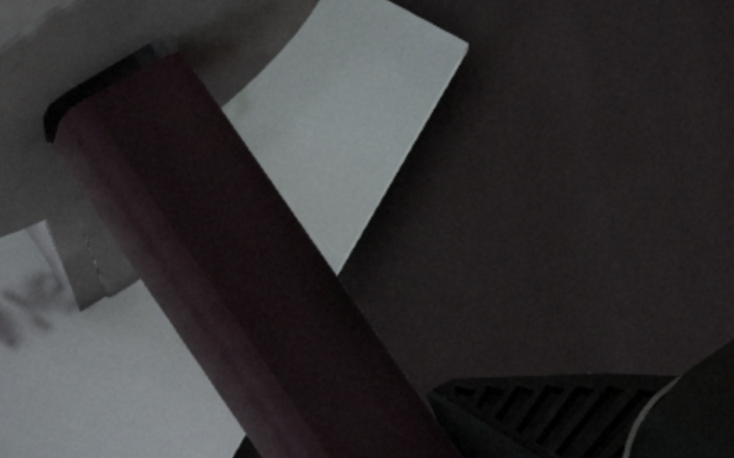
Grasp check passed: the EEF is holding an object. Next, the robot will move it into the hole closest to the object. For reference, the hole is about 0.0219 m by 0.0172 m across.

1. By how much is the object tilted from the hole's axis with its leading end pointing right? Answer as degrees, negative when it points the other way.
0

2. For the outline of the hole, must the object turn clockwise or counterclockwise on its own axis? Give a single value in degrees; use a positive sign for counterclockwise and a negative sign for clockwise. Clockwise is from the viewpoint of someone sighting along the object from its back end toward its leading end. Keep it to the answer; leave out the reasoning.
9

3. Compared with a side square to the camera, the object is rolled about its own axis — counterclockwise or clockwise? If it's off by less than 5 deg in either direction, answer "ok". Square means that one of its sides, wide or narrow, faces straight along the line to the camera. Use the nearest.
Clockwise

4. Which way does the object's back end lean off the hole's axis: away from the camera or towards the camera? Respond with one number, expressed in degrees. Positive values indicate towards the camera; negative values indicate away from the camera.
-2

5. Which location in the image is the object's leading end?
(118, 101)

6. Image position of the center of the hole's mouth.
(111, 89)

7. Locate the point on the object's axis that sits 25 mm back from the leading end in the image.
(216, 245)

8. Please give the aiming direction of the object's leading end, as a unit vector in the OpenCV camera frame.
[-0.56, -0.80, 0.21]

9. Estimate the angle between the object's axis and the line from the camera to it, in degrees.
73 deg

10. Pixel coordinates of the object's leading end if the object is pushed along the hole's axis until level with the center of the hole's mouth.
(109, 89)
